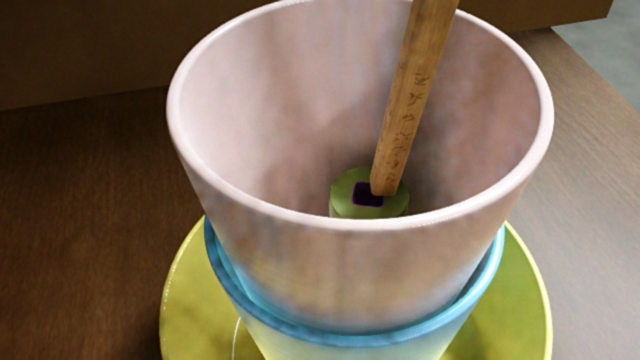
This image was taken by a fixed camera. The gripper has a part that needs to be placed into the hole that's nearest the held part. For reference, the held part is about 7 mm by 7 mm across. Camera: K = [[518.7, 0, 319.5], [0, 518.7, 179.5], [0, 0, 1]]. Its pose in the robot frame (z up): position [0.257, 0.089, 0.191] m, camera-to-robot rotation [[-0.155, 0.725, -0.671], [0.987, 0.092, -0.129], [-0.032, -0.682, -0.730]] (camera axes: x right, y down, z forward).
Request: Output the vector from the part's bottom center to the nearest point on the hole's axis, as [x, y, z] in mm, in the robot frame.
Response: [2.2, -3.5, 0.0]
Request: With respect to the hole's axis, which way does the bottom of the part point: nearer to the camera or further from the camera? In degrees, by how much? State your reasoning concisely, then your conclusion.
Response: Bottom at (382, 186)
50 mm back along its center line: (420, 51)
If it were straight, that would be at (395, 24)
The difference has a component of 21.3 px nearer to the camera
At about 2.66 px/mm, that's 21.3 / 2.66 = 8.0 mm
Its top leans asin(8.0 / 50) = 9° that way, so its bottom points further from the camera
So: 9° further
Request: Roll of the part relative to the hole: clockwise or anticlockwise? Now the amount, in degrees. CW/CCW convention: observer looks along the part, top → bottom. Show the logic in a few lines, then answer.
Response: Across its bottom, its midline runs from (370, 186) to (394, 185)
Matched to the hole, that would run from (370, 184) to (394, 188)
So it's rolled about 14° anticlockwise
So: 14° anticlockwise
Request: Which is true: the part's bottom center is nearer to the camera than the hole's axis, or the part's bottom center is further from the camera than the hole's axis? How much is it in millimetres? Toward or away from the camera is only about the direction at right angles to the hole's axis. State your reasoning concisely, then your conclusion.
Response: Bottom at (382, 186), hole at (368, 194)
Gap along the axis ≈ 1.4 mm
Pushed straight in, it lands at (382, 189)
Its miss has a component of 5.5 px further from the camera
Scale that way ≈ 2.66 px/mm
Offset = 5.5 / 2.66 = 2.1 mm
So: 2.1 mm further
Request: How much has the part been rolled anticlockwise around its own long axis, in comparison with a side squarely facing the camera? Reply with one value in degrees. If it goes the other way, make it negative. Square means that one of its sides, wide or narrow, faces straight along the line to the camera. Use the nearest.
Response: 21
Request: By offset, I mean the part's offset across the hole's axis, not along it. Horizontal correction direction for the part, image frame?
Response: left
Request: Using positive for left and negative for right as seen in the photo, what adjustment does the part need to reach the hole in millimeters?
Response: +3.6 mm
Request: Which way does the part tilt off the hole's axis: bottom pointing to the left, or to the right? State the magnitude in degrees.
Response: 6° left
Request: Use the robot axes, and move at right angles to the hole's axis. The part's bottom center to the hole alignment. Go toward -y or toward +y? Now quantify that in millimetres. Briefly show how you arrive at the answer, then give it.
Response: Move to the right ≈ -3.6 mm, along [-0.03, 1.00, 0.00]
Move further from the camera ≈ -2.1 mm, along [-1.00, -0.03, 0.00]
y: -3.6 × 1.0 + -2.1 × -0.03 = -3.5 mm
So: 3.5 mm -y
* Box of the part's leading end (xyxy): [368, 175, 396, 197]
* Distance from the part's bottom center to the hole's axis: 4.2 mm
